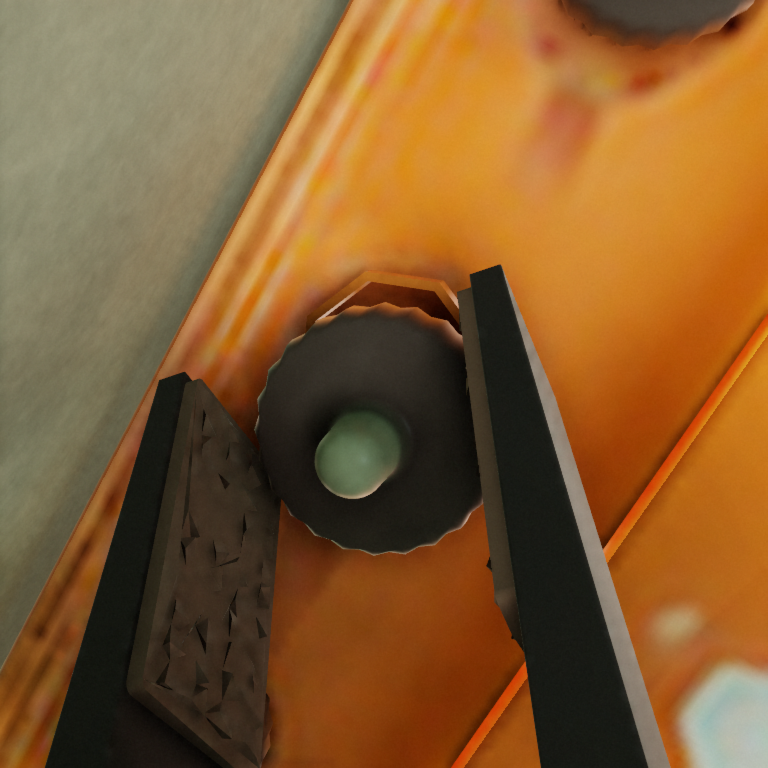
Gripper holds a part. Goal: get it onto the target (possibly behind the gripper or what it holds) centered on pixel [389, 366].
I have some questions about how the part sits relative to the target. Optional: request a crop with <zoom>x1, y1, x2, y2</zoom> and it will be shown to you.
<zoom>100, 150, 570, 620</zoom>
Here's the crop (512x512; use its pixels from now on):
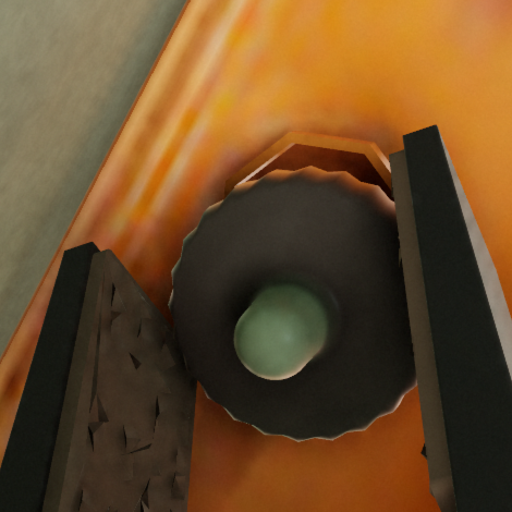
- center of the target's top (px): [315, 235]
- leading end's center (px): [312, 296]
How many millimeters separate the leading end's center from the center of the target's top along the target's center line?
Unclear from nearly end-on: roughly 0 to 14 mm. A side view would help.
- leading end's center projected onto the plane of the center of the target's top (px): [322, 283]
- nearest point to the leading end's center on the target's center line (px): [304, 246]
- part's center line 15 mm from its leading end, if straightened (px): [292, 322]
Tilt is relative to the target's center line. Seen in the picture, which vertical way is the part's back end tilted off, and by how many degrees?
Down, 2°
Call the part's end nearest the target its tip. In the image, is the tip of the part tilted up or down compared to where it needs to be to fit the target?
up
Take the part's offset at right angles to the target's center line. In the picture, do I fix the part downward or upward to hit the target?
Fix it upward in the picture.
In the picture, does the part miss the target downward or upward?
It misses downward in the picture.
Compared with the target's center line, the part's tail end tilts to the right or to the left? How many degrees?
left, 3°
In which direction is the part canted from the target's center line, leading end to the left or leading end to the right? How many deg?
right, 3°
